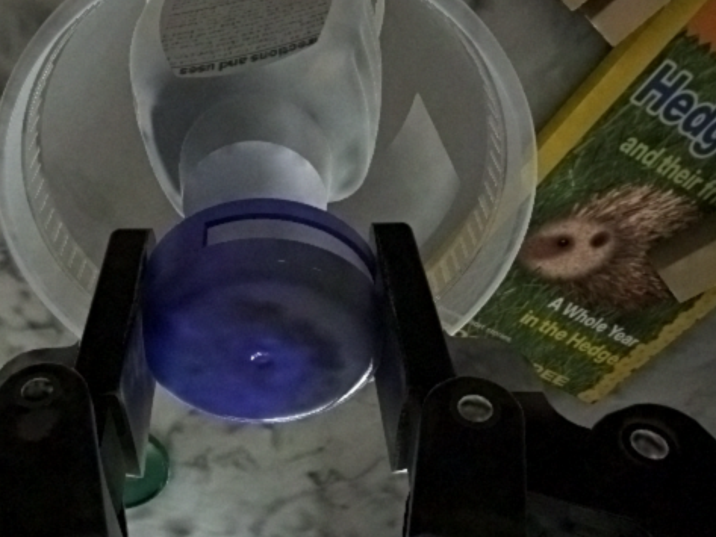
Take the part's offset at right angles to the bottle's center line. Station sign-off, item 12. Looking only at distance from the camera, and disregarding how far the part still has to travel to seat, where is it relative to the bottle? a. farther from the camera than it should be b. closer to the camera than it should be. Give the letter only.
b
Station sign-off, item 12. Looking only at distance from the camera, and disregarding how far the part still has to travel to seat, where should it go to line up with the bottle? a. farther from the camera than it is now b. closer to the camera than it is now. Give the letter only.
a
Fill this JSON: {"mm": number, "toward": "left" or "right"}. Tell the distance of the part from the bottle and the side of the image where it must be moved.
{"mm": 1.9, "toward": "left"}
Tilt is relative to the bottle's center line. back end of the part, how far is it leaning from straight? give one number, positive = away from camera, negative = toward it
+6°
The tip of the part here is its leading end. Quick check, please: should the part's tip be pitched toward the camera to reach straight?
No
